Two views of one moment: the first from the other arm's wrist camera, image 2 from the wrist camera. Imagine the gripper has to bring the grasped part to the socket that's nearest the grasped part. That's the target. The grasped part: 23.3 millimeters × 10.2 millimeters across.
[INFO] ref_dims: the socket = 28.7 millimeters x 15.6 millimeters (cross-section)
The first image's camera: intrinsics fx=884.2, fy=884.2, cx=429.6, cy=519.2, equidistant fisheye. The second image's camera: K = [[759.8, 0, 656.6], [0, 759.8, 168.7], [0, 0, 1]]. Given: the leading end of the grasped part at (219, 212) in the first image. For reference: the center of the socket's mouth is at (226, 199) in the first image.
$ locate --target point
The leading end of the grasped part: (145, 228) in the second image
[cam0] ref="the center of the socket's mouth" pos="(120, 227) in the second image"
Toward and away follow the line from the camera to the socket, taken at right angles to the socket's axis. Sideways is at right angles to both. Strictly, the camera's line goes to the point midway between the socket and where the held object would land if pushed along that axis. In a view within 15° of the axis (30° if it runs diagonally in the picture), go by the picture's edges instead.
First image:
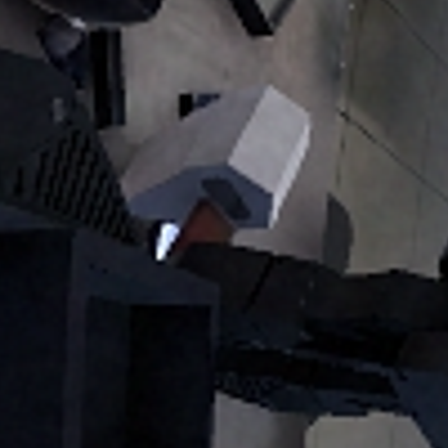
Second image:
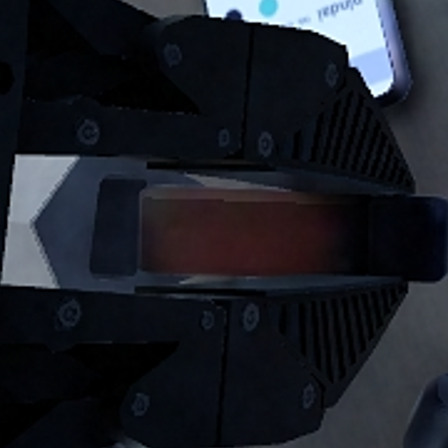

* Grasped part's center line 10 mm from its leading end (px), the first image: (209, 230)
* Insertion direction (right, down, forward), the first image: [0.24, -0.91, 0.34]
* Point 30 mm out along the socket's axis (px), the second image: (219, 232)
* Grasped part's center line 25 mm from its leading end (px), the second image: (236, 231)
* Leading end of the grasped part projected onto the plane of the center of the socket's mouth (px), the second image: (120, 227)
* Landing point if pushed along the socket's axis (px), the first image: (225, 199)
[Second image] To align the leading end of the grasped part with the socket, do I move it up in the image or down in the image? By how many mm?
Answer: 0.0 mm
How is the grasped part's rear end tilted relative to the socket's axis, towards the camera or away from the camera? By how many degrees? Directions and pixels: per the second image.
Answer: 7° away
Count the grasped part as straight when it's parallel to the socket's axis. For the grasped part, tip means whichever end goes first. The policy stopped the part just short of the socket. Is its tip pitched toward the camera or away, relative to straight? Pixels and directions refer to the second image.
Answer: Its tip is pitched toward the camera.
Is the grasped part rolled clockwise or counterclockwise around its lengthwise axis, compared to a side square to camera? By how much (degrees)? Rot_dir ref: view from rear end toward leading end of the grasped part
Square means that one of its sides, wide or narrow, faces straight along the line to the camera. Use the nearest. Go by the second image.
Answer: 7° counterclockwise
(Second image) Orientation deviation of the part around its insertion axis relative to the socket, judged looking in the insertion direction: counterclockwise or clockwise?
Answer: counterclockwise
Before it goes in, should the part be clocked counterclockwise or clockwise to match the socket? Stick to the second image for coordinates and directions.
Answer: clockwise
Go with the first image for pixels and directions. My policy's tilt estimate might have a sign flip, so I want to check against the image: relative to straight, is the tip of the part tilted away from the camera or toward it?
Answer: The tip is tilted toward the camera.
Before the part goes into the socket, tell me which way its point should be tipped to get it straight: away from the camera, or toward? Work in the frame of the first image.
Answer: Away
